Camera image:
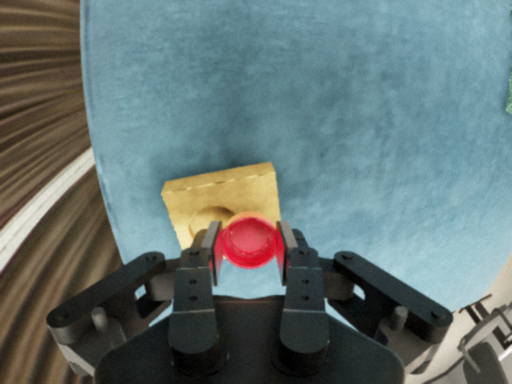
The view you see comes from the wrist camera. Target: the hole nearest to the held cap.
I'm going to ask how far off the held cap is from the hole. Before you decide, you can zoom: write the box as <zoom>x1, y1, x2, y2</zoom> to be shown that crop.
<zoom>120, 110, 310, 300</zoom>
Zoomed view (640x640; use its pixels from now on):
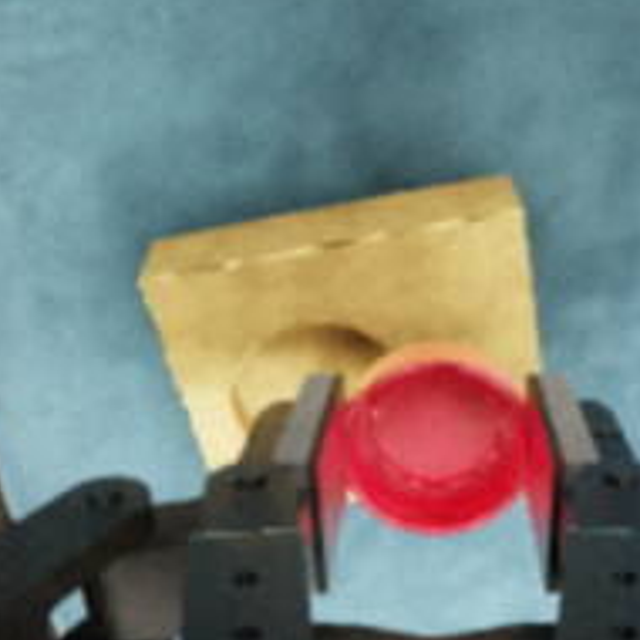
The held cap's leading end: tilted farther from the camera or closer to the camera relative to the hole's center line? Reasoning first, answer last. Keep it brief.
If it were straight, the held cap would be seen about 39° from end-on
It's seen about 25° from end-on
Its rear end leans 39 - 25 = 14° closer to the camera, so its leading end points farther from the camera
Answer: Farther
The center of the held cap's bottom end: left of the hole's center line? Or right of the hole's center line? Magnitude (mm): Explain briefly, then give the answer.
Leading end at (435, 422), hole at (319, 398)
Gap along the axis ≈ 19.1 mm
Pushed straight in, it lands at (425, 362)
Its miss has a component of 109.2 px right
Scale that way ≈ 5.05 px/mm
Offset = 109.2 / 5.05 = 21.6 mm
Answer: 21.6 mm right
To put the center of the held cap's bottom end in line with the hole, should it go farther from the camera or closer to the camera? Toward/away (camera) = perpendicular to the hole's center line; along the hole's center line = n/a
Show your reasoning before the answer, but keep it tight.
Leading end at (435, 422), hole at (319, 398)
Gap along the axis ≈ 19.1 mm
Pushed straight in, it lands at (425, 362)
Its miss has a component of 28.2 px closer to the camera
Scale that way ≈ 4.11 px/mm
Offset = 28.2 / 4.11 = 6.9 mm
Answer: Farther
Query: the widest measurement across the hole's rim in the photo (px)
178
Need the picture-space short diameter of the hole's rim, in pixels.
143
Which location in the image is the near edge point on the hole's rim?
(310, 322)
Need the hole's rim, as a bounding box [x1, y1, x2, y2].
[230, 322, 408, 466]
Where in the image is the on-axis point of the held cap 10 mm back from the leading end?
(436, 447)
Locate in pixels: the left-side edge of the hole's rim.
(230, 404)
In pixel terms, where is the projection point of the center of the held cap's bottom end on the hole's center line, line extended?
(318, 460)
